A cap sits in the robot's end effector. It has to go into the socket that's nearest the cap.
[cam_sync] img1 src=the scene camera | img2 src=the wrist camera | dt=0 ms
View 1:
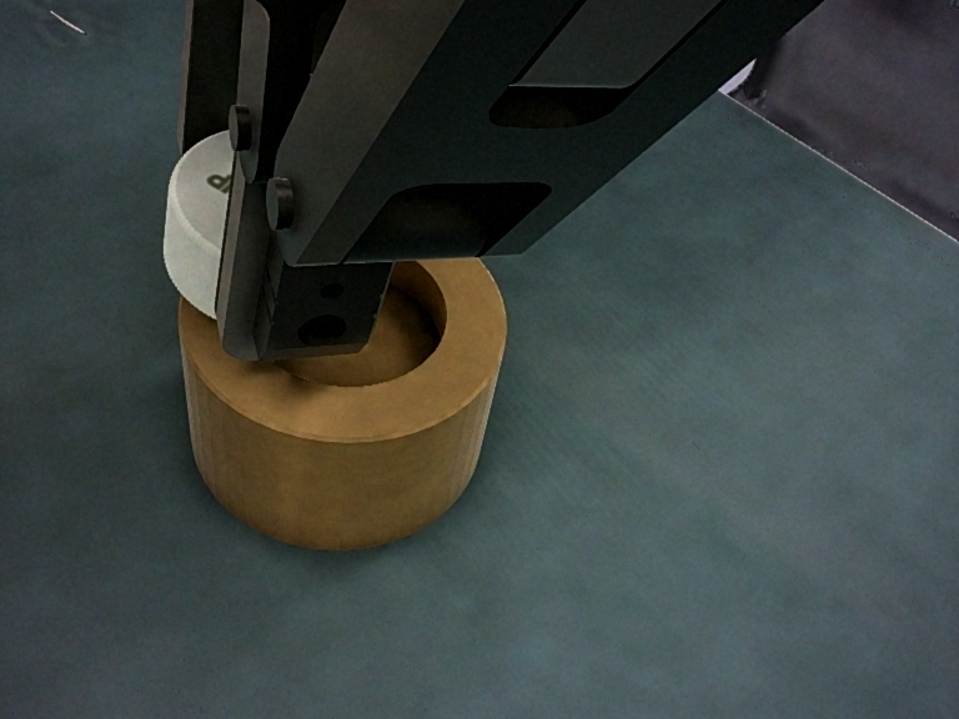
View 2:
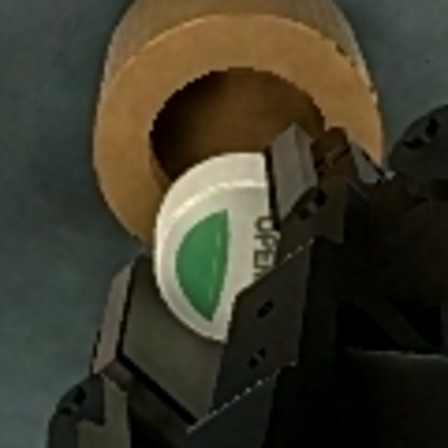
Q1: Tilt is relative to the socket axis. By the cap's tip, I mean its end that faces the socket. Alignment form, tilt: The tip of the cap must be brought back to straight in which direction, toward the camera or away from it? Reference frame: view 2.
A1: The tip must be brought back 7.6° toward the camera.

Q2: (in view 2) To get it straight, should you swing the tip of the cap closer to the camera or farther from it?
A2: closer

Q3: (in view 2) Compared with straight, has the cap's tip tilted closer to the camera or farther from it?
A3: Farther from the camera.

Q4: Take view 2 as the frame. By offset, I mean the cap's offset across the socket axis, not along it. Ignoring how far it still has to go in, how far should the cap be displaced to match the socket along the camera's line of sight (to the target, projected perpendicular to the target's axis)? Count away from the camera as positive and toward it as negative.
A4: -14 mm
